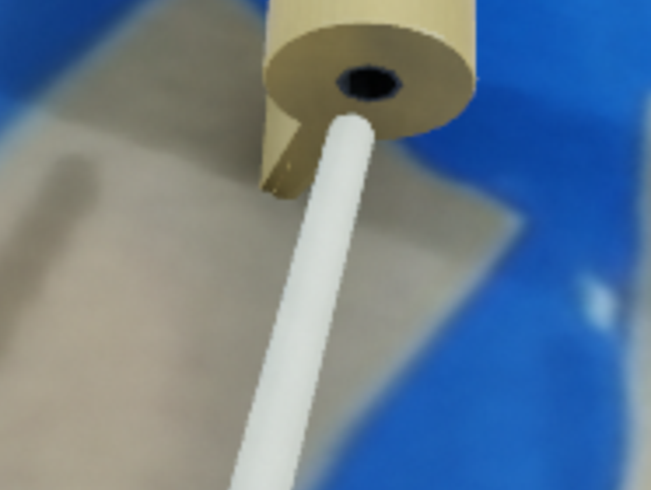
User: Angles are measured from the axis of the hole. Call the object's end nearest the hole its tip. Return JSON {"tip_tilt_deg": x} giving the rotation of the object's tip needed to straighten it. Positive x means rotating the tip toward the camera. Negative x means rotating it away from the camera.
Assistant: {"tip_tilt_deg": 13}

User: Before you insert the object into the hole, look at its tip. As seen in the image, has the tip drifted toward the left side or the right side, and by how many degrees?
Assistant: The right side, 9 degrees

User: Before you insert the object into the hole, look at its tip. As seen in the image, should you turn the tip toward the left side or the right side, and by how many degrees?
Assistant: The left side, 9 degrees

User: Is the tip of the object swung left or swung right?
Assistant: It's swung right.

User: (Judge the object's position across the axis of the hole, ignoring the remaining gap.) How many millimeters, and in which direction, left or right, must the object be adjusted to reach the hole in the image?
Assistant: 2 mm, right

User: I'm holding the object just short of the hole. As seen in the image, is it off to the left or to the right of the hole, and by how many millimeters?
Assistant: To the left, 2 mm

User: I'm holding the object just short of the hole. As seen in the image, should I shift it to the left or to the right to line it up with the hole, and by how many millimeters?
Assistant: To the right, 2 mm
